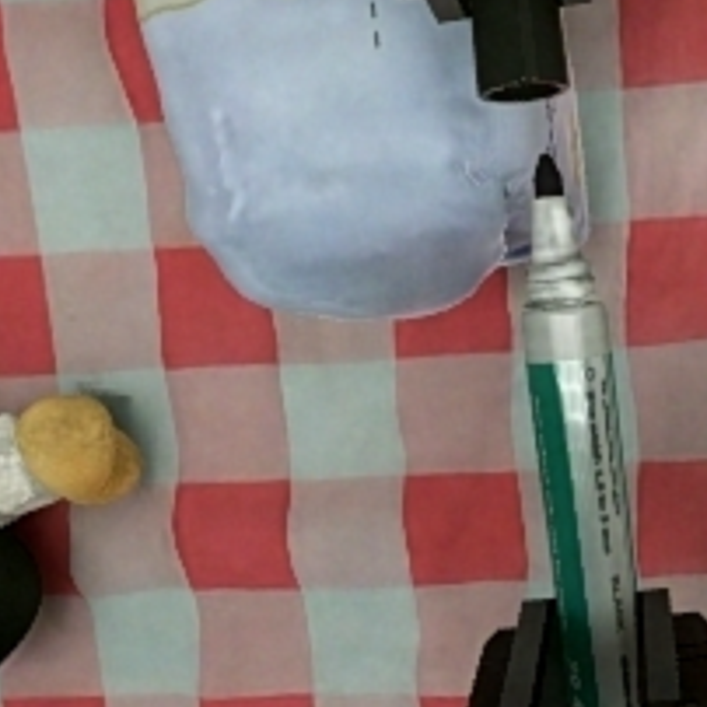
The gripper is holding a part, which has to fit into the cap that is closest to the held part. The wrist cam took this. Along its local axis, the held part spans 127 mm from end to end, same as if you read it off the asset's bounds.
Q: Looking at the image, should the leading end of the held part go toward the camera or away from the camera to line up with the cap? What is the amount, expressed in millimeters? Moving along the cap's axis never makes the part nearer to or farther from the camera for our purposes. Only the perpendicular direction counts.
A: Hard to tell from this view: probably between 7 mm toward and 5 mm away. A closer look or another angle would help.
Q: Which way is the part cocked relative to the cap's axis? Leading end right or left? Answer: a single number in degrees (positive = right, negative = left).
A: -0.5
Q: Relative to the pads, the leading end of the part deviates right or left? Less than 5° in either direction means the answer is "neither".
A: neither
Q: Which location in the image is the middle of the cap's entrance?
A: x=524, y=93
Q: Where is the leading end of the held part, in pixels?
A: x=544, y=153
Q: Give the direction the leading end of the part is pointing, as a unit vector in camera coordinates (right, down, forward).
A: [-0.12, -0.97, -0.21]
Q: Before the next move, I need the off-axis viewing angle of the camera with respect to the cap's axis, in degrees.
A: 78.5°
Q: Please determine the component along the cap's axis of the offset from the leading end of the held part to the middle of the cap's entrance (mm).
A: 11 mm
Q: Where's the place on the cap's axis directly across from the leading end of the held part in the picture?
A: x=531, y=158
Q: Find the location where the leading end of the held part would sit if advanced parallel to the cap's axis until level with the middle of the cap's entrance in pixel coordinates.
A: x=537, y=87
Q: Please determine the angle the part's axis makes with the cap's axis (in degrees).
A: 2.2°
